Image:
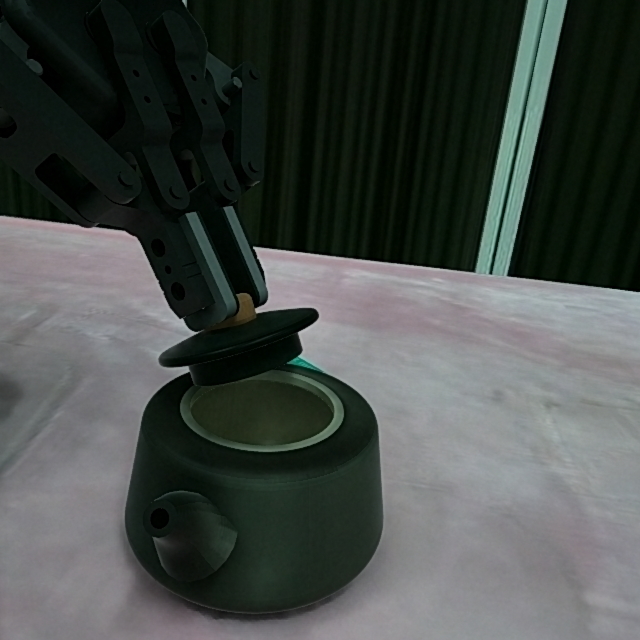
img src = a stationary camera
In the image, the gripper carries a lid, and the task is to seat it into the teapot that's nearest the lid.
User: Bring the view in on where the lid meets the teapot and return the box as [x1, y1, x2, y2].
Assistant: [50, 230, 400, 580]
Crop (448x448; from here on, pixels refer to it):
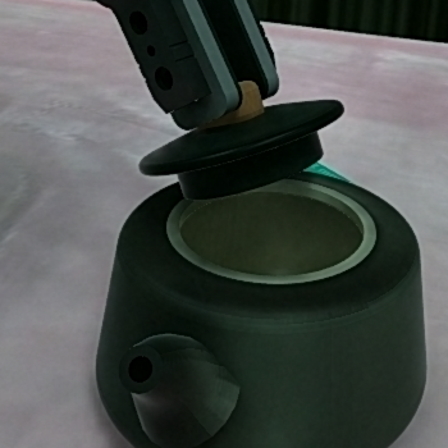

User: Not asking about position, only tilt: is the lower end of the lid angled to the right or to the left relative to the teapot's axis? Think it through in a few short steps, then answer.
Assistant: Lower end at (254, 174)
10 mm back along its center line: (244, 141)
If it were straight, that would be at (256, 142)
The difference has a component of 11.8 px to the left
At about 3.51 px/mm, that's 11.8 / 3.51 = 3.4 mm
Its tail end leans asin(3.4 / 10) = 20° that way, so its lower end points to the right
Answer: right

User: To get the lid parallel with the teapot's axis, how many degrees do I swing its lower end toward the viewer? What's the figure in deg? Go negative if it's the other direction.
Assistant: -15

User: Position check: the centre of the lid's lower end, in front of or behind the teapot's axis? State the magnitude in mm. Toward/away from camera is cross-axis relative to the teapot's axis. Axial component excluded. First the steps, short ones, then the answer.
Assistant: Lower end at (254, 174), teapot at (272, 223)
Gap along the axis ≈ 11.4 mm
Pushed straight in, it lands at (252, 208)
Its miss has a component of 14.4 px away from the viewer
Scale that way ≈ 1.69 px/mm
Offset = 14.4 / 1.69 = 8.5 mm
Answer: behind, 8.5 mm

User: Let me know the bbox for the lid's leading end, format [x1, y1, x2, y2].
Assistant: [184, 150, 323, 200]

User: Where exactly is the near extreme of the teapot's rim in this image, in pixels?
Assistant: (271, 275)

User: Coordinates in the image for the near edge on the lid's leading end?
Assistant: (245, 192)

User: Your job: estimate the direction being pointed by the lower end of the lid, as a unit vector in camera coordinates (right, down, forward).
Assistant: [0.27, 0.95, 0.15]

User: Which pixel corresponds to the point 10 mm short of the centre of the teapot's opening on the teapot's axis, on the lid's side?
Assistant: (274, 192)

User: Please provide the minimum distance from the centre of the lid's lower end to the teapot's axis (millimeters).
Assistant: 10.5 mm
